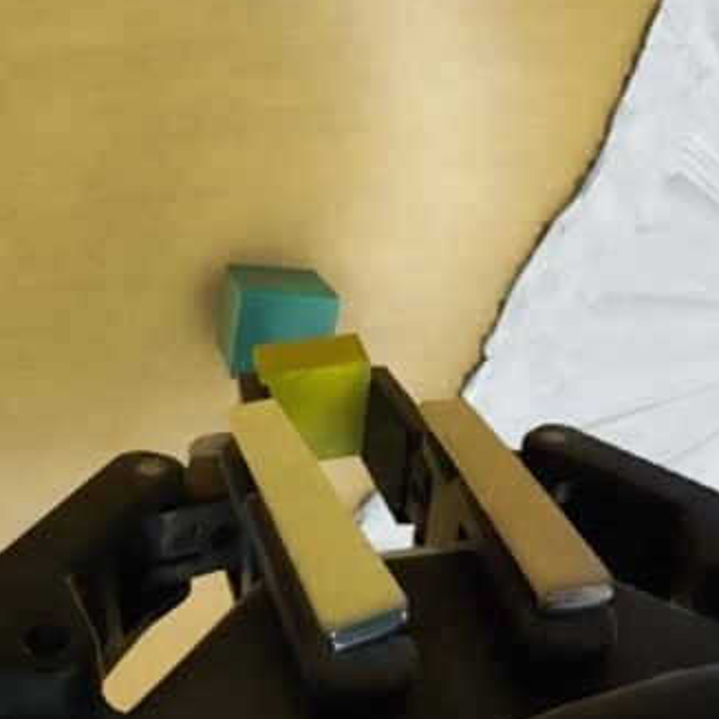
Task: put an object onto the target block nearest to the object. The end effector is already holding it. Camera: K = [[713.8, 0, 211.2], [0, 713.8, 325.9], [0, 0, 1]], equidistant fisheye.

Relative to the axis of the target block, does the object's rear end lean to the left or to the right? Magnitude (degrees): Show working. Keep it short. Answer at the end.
Leading end at (308, 384)
10 mm back along its center line: (315, 406)
If it were straight, that would be at (320, 403)
The difference has a component of 4.8 px to the left
At about 4.06 px/mm, that's 4.8 / 4.06 = 1.2 mm
Its rear end leans asin(1.2 / 10) = 7° that way, so its leading end points to the right
Answer: left, 7 deg

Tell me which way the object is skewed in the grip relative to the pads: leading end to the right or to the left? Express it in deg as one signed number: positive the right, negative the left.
1

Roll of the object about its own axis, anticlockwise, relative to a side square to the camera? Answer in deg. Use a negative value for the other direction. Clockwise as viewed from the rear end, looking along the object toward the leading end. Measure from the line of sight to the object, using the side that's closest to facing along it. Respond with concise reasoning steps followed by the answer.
Across its leading end, its midline runs from (257, 391) to (359, 377)
Square to the camera, that would run from (259, 400) to (358, 369)
So it's rolled about 11° clockwise
Answer: -11

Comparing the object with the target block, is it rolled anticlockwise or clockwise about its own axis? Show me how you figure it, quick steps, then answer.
Across its leading end, its midline runs from (257, 391) to (359, 377)
Matched to the target block, that would run from (258, 380) to (358, 388)
So it's rolled about 14° anticlockwise
Answer: anticlockwise

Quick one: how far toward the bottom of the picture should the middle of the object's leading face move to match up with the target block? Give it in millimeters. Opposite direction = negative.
0.9

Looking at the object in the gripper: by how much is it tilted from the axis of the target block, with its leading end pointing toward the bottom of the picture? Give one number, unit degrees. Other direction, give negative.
-3

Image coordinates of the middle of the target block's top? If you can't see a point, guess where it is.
(286, 339)

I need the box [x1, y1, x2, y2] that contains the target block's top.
[230, 290, 342, 383]

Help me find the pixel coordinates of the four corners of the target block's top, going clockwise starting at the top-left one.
(242, 290), (342, 297), (325, 383), (230, 380)

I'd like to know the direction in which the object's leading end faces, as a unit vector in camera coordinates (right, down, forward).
[-0.04, -0.43, 0.90]

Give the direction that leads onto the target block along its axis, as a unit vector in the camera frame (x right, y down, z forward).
[-0.15, -0.37, 0.91]

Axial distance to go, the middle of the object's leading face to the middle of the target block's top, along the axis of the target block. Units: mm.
30.8 mm

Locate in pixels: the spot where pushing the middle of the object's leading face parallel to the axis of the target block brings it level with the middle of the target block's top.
(279, 336)

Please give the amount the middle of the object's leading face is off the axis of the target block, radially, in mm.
2.2 mm
